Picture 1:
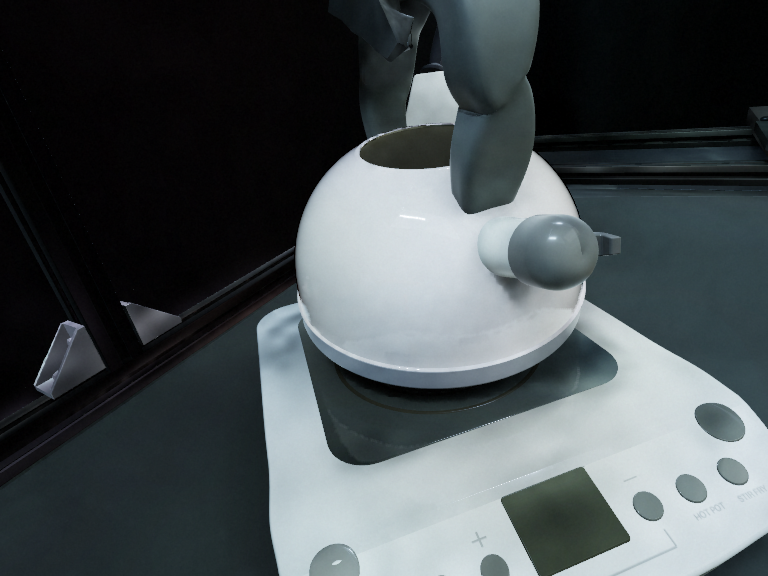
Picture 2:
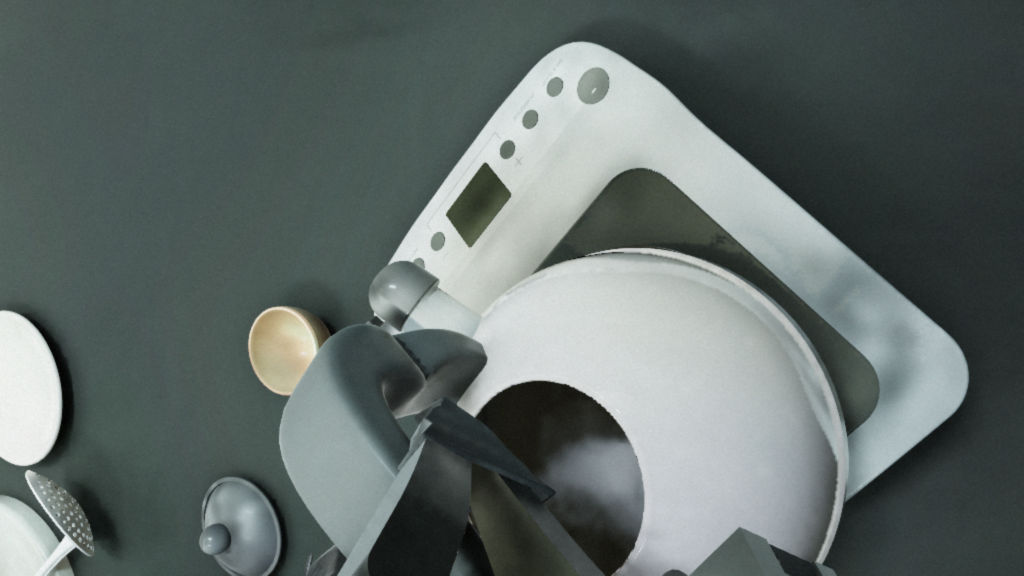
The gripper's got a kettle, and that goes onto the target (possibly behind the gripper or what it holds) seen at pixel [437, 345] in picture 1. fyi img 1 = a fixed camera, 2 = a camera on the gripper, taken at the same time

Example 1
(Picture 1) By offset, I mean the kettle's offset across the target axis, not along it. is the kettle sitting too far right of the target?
yes
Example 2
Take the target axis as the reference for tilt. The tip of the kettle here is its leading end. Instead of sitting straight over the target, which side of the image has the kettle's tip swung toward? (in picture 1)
Left
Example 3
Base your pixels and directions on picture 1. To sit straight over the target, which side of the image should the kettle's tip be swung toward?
Right
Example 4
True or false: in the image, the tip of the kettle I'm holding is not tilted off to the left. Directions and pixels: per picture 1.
False
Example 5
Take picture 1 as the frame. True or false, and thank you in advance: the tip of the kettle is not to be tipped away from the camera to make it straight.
True
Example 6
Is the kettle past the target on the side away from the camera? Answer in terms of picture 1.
Yes
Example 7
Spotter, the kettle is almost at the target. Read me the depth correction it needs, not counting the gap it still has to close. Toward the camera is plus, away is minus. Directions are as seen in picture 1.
+21.9 mm
